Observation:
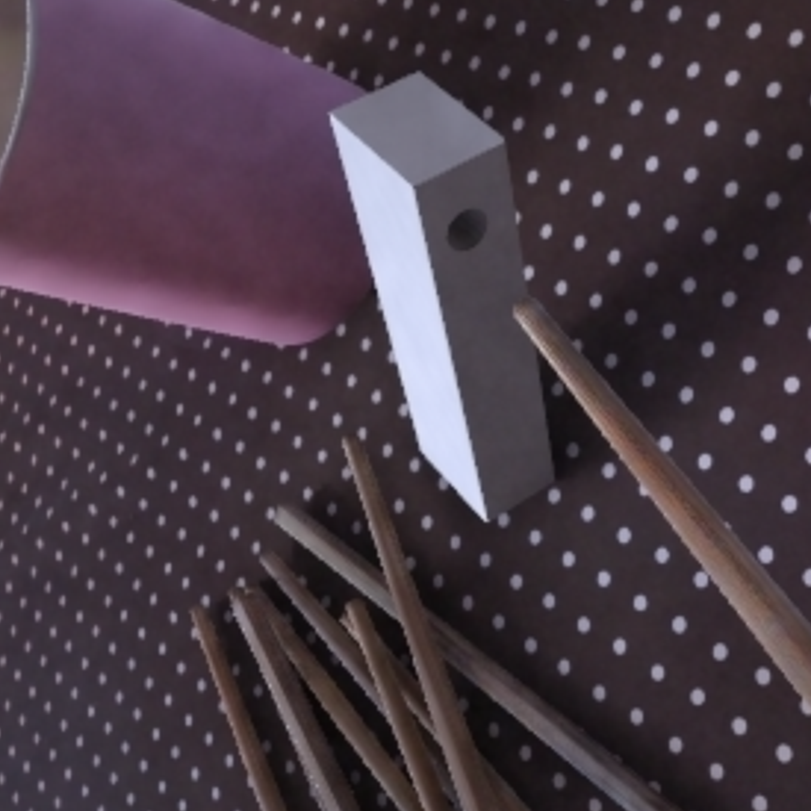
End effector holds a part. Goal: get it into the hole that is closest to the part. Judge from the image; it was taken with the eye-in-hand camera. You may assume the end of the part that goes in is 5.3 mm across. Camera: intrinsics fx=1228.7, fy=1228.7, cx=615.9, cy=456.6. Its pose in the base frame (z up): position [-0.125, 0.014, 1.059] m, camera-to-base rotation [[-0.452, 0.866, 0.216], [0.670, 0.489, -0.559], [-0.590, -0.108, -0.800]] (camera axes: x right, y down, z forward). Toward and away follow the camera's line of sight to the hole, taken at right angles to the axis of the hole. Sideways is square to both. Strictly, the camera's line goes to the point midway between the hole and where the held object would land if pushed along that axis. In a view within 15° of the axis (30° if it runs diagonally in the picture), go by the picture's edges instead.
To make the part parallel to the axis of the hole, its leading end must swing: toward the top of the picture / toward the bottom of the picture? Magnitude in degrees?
down, 6°
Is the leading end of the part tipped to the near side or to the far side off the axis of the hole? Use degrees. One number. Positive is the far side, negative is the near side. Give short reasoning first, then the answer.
Leading end at [524, 307]
50 mm back along its center line: [668, 485]
If it were straight, that would be at [706, 471]
The difference has a component of 15.1 px to the near side
At about 3.1 px/mm, that's 15.1 / 3.1 = 4.9 mm
Its tail end leans asin(4.9 / 50) = 6° that way, so its leading end points to the far side
So: 6
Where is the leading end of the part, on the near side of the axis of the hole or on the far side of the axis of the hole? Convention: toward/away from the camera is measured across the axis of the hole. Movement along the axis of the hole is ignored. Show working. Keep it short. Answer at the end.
Leading end at [524, 307], hole at [467, 230]
Gap along the axis ≈ 25.0 mm
Pushed straight in, it lands at [449, 239]
Its miss has a component of 7.6 px to the near side
Scale that way ≈ 3.73 px/mm
Offset = 7.6 / 3.73 = 2.0 mm
So: near side
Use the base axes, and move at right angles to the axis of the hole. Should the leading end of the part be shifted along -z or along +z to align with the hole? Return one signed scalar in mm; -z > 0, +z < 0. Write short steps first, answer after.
Move toward the bottom of the picture ≈ -3.6 mm, along [0.96, -0.11, 0.27]
Move to the far side ≈ 2.0 mm, along [0.27, -0.03, -0.96]
z: -3.6 × 0.27 + 2.0 × -0.96 = -2.9 mm
So: 2.9
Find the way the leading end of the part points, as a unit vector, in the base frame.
[-0.19, -0.97, -0.12]
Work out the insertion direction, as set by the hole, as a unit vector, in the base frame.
[-0.11, -0.99, 0.00]
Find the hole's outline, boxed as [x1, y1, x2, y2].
[446, 208, 487, 251]
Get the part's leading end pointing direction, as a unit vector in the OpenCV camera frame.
[-0.49, -0.63, 0.60]
